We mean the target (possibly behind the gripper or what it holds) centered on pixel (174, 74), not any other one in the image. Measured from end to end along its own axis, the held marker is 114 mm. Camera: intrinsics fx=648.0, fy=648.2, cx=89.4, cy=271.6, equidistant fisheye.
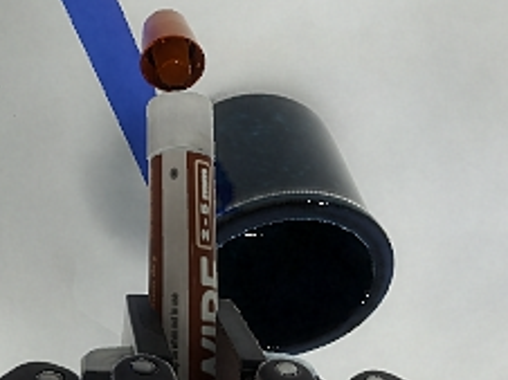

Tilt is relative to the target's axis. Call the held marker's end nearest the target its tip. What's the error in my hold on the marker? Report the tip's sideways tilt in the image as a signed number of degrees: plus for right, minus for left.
8°
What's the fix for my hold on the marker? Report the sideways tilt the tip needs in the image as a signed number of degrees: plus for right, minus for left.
-8°
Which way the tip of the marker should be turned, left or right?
It should be turned to the left.
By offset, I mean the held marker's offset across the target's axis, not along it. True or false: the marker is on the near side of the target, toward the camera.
False
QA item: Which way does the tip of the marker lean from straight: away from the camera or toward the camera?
The tip leans 31° toward the camera.
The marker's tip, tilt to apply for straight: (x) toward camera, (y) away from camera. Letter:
y
